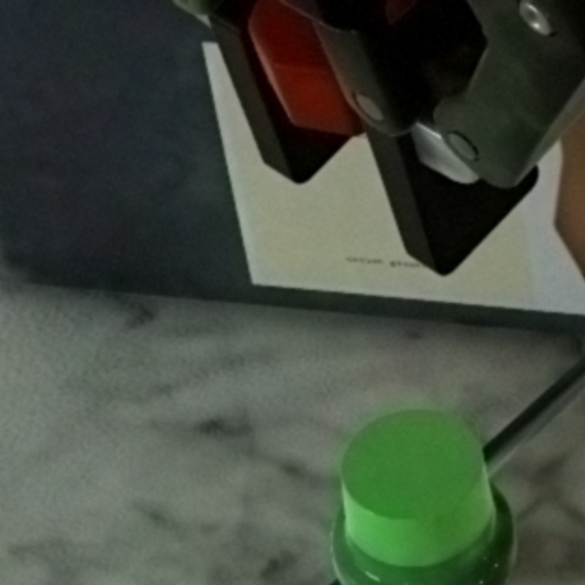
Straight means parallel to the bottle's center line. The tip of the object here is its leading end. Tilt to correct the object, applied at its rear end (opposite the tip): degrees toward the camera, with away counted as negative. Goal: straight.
-7°

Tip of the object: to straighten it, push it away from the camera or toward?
Toward

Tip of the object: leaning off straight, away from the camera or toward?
Away

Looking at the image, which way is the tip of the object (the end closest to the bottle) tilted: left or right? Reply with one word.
right

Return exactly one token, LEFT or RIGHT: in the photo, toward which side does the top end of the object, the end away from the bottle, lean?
LEFT

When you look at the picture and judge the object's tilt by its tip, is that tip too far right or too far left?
The tip is too far right.

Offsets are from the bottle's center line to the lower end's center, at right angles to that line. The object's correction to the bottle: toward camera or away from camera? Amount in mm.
Toward camera, 7.3 mm.

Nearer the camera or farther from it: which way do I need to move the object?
Nearer the camera.
